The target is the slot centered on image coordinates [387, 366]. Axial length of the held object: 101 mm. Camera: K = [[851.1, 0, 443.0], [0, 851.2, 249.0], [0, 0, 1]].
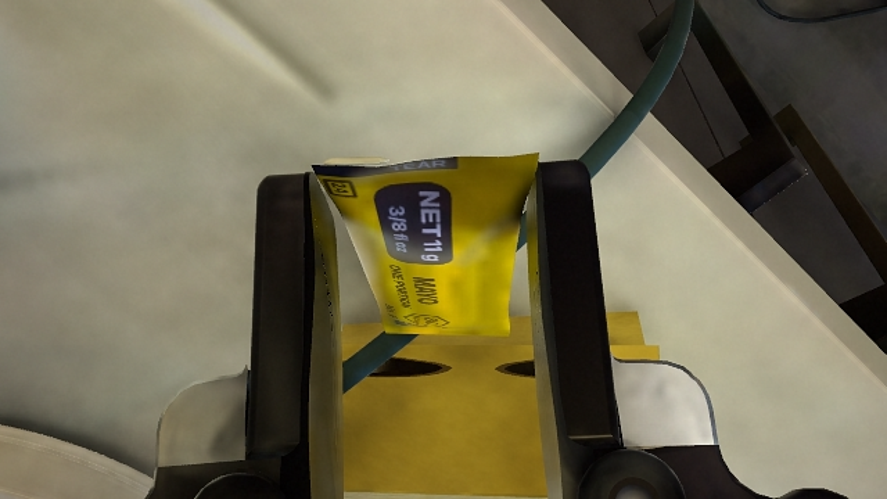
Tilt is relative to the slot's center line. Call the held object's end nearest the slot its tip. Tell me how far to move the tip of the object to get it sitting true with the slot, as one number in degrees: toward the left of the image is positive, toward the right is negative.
-6.3°

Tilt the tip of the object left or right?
Right

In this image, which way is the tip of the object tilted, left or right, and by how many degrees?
Left, 6.3 degrees

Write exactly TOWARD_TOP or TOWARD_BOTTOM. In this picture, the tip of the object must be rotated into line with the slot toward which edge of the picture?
TOWARD_BOTTOM

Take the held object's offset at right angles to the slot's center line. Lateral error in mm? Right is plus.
20.6 mm

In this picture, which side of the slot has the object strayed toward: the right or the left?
It has strayed toward the right.

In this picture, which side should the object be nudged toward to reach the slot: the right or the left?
It should be nudged toward the left.
